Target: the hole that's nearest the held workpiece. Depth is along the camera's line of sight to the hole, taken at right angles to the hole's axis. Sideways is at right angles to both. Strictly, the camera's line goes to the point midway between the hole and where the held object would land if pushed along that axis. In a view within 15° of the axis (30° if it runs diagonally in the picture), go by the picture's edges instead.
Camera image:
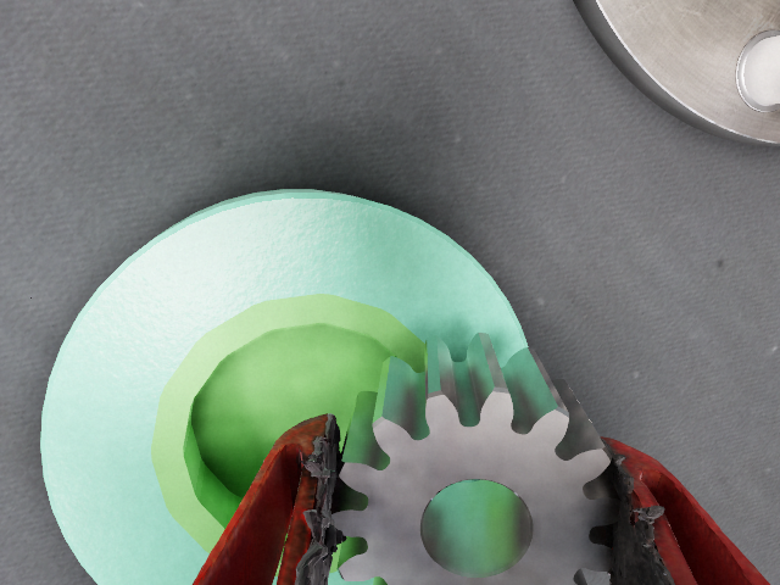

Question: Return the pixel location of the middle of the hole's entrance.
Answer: x=311, y=441
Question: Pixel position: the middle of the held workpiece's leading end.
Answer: x=464, y=443
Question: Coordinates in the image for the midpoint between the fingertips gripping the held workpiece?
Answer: x=467, y=462
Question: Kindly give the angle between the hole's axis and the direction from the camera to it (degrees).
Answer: 25
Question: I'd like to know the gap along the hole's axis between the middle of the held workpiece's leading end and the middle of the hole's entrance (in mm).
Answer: 11.7
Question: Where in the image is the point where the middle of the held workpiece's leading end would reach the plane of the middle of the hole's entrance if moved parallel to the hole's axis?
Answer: x=444, y=419
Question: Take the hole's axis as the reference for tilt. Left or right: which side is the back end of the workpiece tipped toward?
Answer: Left
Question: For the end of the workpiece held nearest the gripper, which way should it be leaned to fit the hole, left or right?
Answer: right
